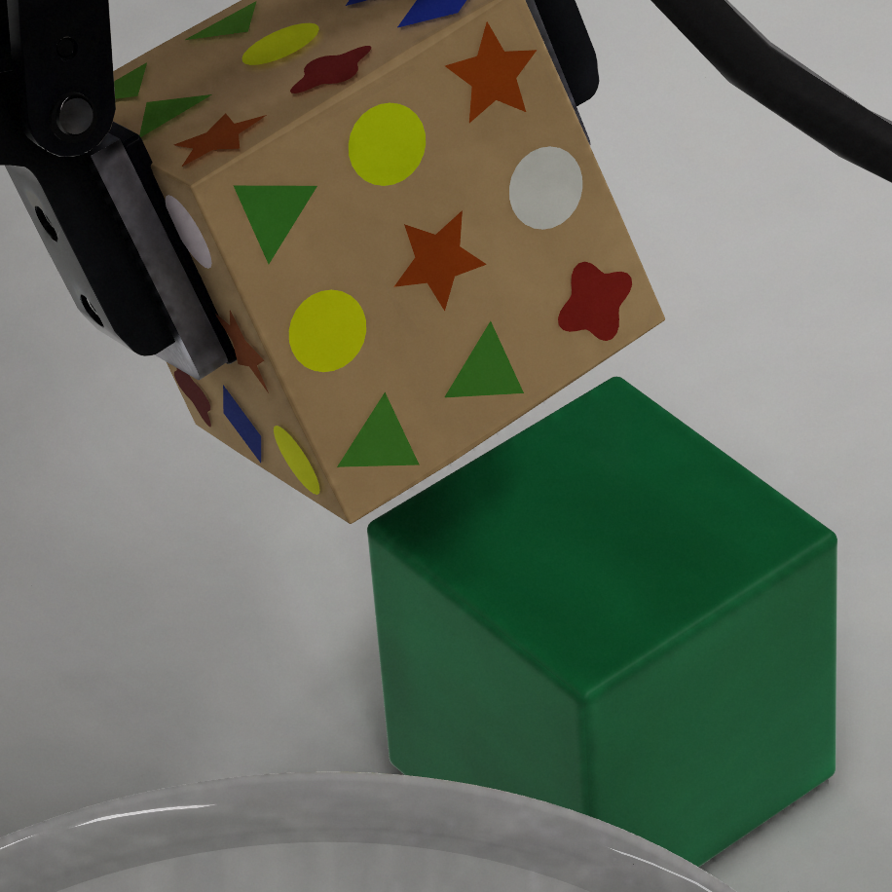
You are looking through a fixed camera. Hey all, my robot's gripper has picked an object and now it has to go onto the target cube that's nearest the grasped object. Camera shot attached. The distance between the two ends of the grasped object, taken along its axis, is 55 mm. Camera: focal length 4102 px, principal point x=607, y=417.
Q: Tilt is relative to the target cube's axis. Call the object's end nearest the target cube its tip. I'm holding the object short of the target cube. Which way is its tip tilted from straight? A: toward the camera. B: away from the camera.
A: A

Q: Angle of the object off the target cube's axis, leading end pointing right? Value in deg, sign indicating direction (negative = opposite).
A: 18

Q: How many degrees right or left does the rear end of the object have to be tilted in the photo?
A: 18° right.

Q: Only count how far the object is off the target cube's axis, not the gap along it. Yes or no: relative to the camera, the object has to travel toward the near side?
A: Yes

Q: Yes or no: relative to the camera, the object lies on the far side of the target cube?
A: Yes

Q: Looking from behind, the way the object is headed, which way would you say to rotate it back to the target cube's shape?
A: Counterclockwise.

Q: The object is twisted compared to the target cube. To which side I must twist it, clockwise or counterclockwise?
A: Counterclockwise

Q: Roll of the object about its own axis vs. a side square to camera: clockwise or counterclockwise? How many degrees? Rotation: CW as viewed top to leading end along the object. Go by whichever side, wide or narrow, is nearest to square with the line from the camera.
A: Counterclockwise, 17 deg
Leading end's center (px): x=431, y=385
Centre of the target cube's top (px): x=600, y=527
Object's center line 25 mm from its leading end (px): x=363, y=235
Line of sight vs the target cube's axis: 47 deg
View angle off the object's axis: 66 deg
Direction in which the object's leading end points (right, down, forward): [0.36, 0.83, 0.43]

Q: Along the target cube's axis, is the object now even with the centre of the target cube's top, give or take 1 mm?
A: No
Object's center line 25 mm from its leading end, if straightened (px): x=420, y=249
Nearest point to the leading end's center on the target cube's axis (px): x=596, y=424
